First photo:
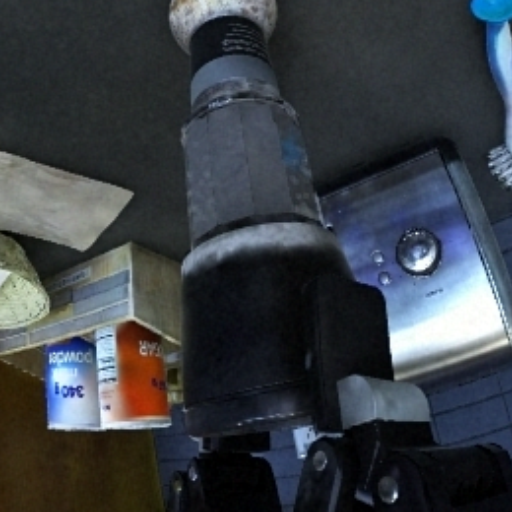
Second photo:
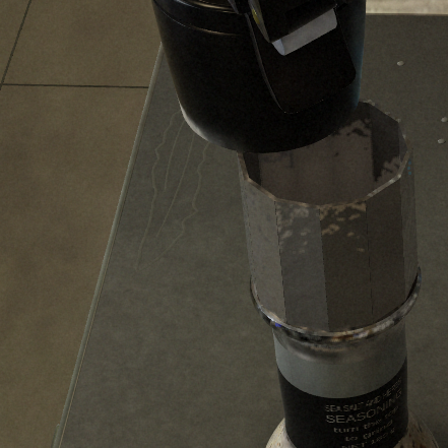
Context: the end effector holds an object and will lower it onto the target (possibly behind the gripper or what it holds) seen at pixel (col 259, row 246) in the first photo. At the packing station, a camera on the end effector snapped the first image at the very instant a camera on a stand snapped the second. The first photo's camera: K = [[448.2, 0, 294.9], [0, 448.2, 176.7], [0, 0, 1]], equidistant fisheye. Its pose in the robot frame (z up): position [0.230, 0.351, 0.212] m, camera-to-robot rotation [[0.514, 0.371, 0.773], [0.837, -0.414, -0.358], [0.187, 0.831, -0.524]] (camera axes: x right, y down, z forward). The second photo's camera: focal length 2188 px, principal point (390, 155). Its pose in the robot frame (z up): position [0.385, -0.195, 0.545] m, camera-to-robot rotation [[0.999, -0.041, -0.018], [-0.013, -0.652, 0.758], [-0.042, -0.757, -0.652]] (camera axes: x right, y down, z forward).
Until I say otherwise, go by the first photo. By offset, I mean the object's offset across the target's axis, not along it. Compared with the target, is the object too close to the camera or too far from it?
Too close

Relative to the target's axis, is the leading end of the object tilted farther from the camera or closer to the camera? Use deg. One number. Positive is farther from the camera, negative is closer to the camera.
0

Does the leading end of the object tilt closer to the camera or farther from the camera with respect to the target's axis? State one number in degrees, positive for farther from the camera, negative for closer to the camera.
0
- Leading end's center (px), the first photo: (261, 259)
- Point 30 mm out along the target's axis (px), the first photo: (273, 326)
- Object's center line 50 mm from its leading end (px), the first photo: (291, 417)
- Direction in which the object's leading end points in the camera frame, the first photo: [-0.20, -0.83, 0.53]
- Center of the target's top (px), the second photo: (324, 149)
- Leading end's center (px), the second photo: (270, 98)
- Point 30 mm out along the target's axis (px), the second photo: (317, 65)
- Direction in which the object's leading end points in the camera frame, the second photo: [0.04, 0.76, 0.64]
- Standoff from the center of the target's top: 12 mm
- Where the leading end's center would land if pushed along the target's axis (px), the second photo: (273, 131)
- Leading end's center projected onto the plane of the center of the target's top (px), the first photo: (255, 225)

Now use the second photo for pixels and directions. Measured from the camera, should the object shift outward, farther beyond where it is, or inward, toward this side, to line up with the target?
Inward
